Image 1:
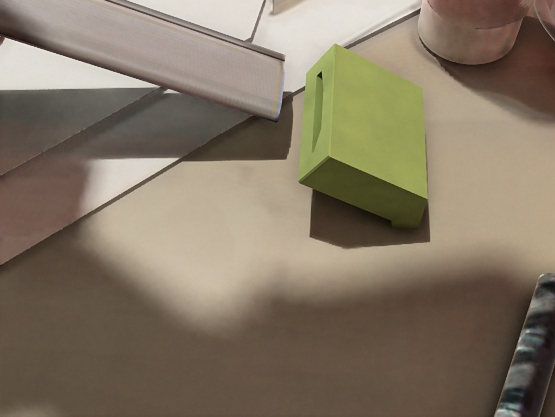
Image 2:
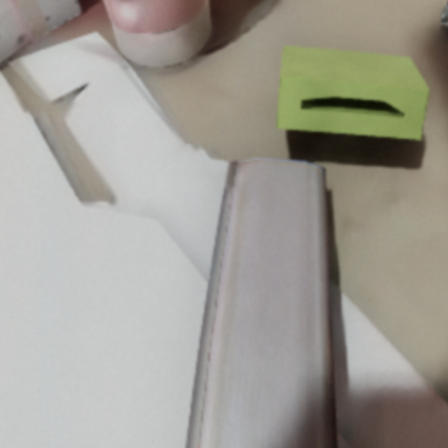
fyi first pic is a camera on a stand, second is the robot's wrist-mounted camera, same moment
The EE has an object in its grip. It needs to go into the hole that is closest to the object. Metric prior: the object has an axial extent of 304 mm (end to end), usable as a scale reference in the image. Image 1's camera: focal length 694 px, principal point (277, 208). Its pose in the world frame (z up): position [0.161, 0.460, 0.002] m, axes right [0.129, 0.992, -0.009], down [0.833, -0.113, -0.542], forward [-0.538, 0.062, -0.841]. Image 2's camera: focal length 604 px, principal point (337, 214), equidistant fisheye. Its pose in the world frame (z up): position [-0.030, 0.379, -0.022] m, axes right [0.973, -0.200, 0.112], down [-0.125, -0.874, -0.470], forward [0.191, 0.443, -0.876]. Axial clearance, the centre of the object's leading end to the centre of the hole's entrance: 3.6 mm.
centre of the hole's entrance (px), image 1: (318, 109)
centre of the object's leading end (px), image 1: (282, 86)
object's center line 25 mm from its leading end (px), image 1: (216, 65)
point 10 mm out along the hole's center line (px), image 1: (292, 97)
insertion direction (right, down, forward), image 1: [0.86, 0.33, 0.40]
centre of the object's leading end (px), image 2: (277, 163)
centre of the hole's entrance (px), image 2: (353, 105)
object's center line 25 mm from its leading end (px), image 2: (274, 213)
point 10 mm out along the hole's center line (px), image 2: (356, 117)
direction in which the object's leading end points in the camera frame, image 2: [-0.04, -0.64, 0.77]
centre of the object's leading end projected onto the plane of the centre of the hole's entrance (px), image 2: (277, 158)
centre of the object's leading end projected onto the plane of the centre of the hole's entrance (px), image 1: (290, 90)

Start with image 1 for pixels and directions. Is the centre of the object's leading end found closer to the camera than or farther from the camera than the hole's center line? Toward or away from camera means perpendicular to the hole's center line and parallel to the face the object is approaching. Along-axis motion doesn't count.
farther

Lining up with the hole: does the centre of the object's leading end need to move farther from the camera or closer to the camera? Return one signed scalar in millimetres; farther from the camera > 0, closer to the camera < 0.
-30.0

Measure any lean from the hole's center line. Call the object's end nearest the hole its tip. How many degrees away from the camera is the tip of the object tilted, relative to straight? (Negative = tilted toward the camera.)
-7°

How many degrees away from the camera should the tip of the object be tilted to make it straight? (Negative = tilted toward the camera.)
7°

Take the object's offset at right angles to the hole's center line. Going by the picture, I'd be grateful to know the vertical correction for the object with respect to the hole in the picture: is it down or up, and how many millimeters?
Down, 1.7 mm
